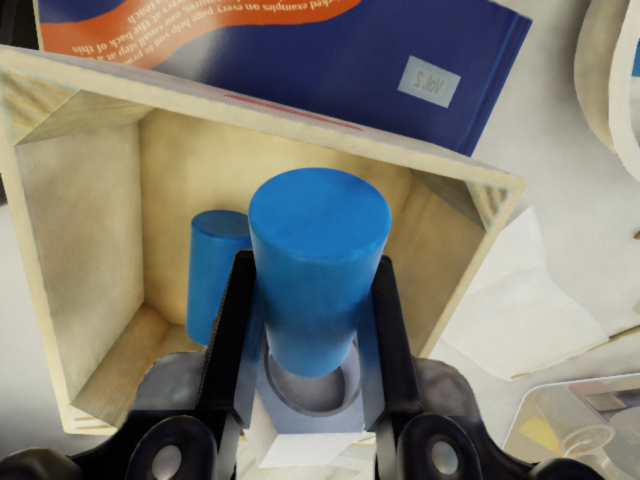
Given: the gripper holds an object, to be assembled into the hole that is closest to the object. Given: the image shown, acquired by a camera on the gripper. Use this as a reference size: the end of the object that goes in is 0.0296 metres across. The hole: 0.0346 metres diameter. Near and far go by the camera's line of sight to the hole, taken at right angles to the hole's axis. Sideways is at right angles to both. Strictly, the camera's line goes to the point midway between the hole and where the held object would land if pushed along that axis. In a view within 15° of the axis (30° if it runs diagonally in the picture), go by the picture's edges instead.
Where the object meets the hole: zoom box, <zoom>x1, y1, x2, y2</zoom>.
<zoom>70, 90, 450, 470</zoom>
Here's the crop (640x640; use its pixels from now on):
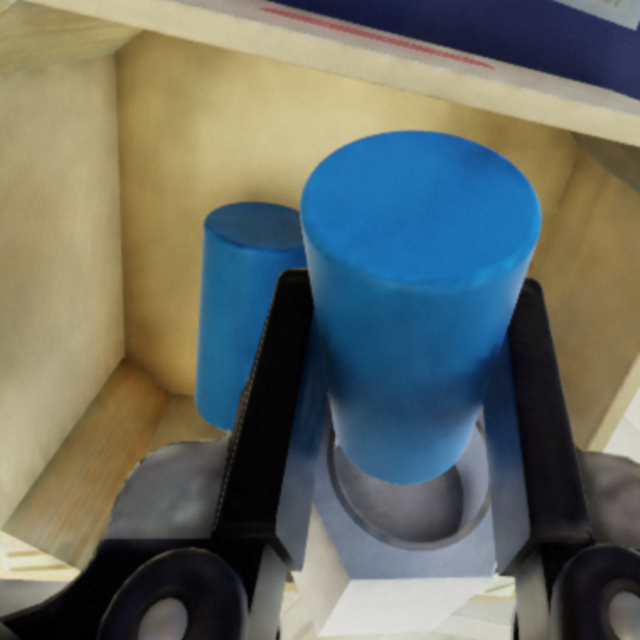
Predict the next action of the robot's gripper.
Swing the object's tail end 8.5° to the right and 9.4° away from the viewer, pivoting on its leading end. Shift the object 5.8 mm to the right and 2.6 mm toward the viewer. Then slide it straight in.
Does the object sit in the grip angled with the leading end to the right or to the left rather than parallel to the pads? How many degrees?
0.1° left
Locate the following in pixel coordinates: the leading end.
(404, 412)
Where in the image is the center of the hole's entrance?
(414, 453)
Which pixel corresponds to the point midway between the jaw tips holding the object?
(409, 301)
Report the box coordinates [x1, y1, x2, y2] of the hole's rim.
[334, 384, 489, 543]
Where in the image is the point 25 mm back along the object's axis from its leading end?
(409, 348)
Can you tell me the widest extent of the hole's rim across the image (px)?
166
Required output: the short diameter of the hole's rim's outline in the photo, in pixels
148
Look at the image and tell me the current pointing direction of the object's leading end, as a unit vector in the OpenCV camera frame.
[-0.06, 0.69, 0.72]
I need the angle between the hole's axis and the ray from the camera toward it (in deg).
29.4
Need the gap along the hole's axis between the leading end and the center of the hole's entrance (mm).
7.8
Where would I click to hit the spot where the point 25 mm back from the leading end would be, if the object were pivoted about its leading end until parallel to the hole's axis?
(437, 341)
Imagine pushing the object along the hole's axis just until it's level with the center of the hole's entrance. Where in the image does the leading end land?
(395, 430)
